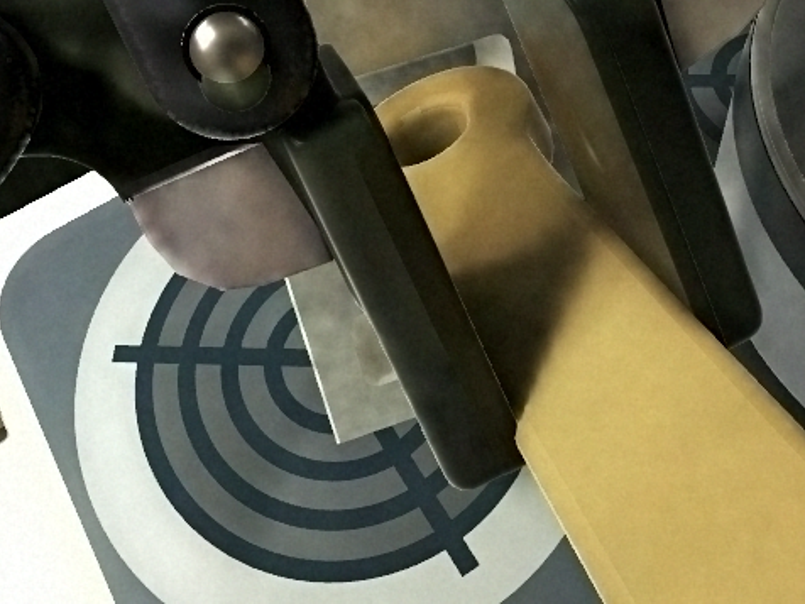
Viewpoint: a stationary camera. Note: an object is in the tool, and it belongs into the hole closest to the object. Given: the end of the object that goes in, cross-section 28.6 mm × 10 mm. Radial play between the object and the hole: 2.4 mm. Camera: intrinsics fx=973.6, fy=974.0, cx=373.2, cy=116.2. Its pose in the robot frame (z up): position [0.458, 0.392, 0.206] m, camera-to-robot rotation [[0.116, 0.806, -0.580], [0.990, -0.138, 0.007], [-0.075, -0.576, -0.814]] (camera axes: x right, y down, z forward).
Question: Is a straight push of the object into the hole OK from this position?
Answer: Not yet. Twist the object 16 degrees clockwise, as seen from its back end. Then guide it straight in.
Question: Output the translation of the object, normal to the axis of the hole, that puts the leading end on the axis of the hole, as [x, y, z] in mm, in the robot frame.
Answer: [-0.4, 0.1, 0.7]
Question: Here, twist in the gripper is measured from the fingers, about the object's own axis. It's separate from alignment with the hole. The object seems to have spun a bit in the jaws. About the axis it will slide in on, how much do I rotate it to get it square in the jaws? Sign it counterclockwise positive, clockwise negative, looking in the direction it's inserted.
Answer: -7°
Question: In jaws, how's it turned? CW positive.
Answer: -7°
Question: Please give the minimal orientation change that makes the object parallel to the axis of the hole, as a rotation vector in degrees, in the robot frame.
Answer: [1, 0, -1]
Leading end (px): [408, 115]
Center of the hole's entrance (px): [407, 109]
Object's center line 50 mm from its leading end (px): [555, 314]
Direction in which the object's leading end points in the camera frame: [-0.26, -0.39, 0.89]
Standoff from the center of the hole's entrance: 0 mm
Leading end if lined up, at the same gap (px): [408, 110]
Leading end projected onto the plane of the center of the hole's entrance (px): [407, 114]
